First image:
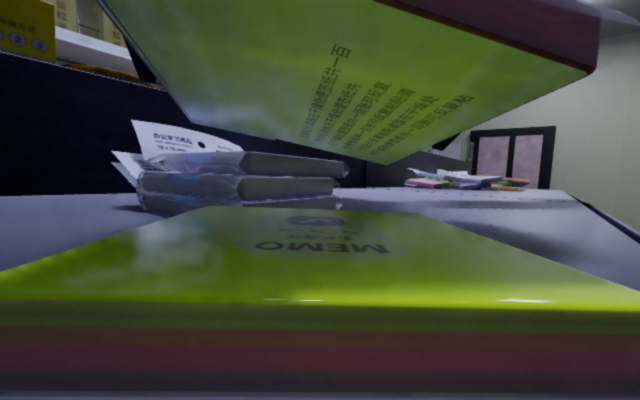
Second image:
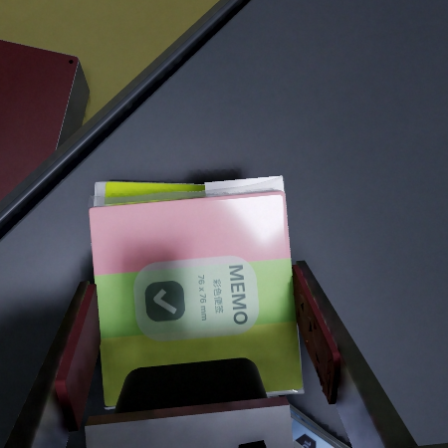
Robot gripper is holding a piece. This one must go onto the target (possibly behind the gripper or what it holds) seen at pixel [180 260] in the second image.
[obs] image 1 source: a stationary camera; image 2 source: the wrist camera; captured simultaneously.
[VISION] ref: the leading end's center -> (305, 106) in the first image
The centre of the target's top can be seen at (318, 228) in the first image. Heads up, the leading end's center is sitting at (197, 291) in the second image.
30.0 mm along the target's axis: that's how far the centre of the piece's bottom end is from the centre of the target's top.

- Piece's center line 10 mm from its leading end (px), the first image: (313, 70)
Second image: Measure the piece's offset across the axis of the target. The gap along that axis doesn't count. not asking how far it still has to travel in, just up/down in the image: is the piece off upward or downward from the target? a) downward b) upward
a
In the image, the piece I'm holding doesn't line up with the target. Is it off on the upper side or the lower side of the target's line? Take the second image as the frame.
lower
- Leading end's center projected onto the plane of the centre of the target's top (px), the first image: (301, 221)
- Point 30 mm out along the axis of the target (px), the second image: (188, 265)
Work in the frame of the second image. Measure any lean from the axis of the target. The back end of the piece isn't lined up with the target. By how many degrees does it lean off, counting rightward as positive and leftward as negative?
-9.4°
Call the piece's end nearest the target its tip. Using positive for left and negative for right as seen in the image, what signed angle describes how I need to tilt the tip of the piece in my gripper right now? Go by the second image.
9.4°
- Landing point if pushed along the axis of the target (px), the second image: (188, 282)
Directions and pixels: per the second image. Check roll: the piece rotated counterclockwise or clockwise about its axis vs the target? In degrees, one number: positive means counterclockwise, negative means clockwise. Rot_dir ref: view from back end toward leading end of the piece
6.5
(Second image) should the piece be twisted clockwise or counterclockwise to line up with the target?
clockwise
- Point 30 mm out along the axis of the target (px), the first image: (323, 96)
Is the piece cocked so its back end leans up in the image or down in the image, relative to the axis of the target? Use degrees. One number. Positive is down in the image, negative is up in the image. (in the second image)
9.9
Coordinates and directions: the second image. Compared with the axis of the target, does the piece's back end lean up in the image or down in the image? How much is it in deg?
Down, 9.9 degrees
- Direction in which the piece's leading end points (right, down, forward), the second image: [0.00, 0.02, 1.00]
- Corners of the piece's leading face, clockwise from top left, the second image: (93, 192), (282, 175), (302, 391), (111, 408)
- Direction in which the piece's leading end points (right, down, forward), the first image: [-0.19, 0.98, -0.10]
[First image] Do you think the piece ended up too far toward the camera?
No
